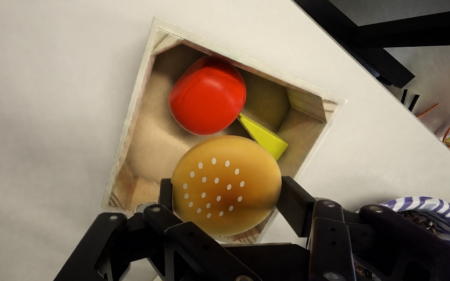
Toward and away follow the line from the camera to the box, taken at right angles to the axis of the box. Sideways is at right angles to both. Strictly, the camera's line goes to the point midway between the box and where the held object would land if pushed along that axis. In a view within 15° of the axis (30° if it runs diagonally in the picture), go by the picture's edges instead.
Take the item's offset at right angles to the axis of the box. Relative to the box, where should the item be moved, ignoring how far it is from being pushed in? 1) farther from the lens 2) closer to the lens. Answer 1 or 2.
2

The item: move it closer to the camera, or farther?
Closer
